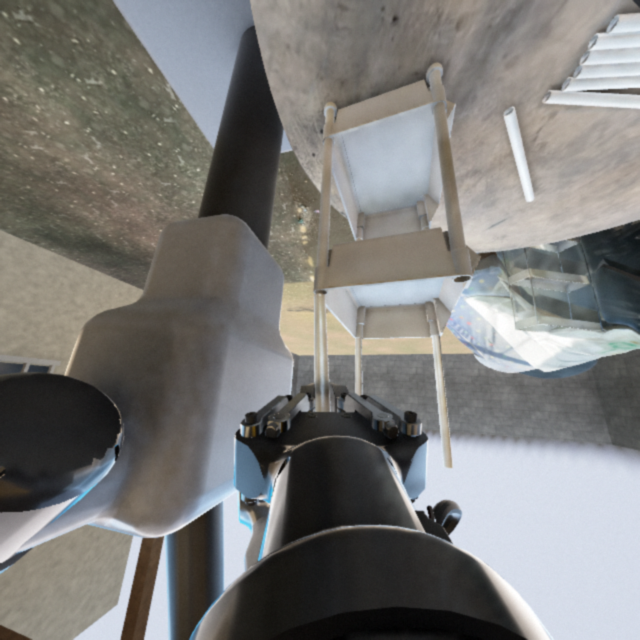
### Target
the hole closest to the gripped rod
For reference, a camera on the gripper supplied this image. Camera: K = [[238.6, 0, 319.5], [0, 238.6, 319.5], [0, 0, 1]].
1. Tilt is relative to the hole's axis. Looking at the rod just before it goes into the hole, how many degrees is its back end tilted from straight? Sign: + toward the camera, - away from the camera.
+20°
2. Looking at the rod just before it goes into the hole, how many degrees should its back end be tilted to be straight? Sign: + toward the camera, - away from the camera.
-20°
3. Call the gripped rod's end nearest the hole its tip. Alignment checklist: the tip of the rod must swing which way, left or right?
right
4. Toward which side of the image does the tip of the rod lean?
Left
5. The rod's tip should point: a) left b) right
b
